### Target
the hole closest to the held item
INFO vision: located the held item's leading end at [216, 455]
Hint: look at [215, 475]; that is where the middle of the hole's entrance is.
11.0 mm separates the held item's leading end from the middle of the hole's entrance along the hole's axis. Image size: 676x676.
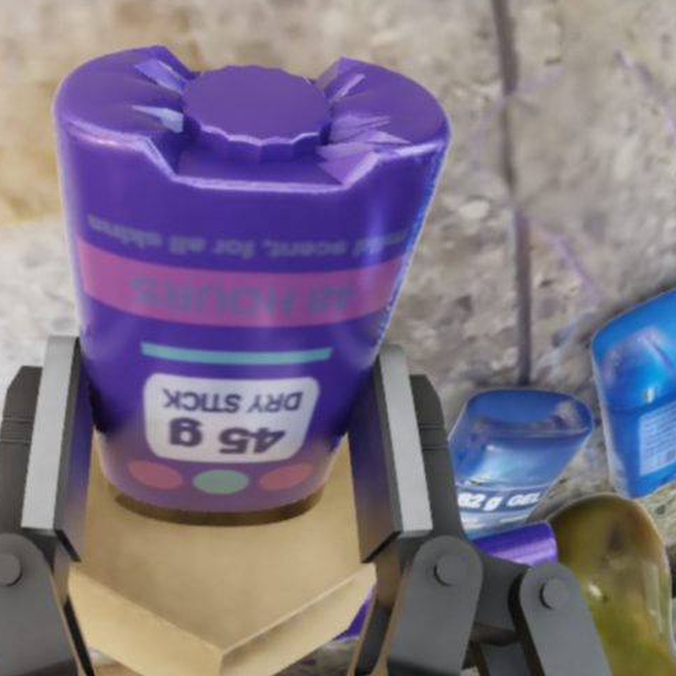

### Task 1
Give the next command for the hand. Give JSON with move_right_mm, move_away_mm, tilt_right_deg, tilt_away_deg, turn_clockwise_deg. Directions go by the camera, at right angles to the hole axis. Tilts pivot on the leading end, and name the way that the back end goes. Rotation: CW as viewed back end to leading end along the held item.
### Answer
{"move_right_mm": 0.4, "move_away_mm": 2.4, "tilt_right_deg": 0, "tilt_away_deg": 9, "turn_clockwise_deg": 0}

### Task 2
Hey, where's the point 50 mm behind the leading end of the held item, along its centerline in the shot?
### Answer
[232, 312]

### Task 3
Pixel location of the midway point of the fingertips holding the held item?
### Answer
[224, 380]

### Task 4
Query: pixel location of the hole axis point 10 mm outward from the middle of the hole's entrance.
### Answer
[218, 450]

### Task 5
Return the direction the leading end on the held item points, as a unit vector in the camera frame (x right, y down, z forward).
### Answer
[-0.08, 0.67, 0.74]

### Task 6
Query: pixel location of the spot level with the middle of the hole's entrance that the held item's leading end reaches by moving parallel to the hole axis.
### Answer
[213, 483]
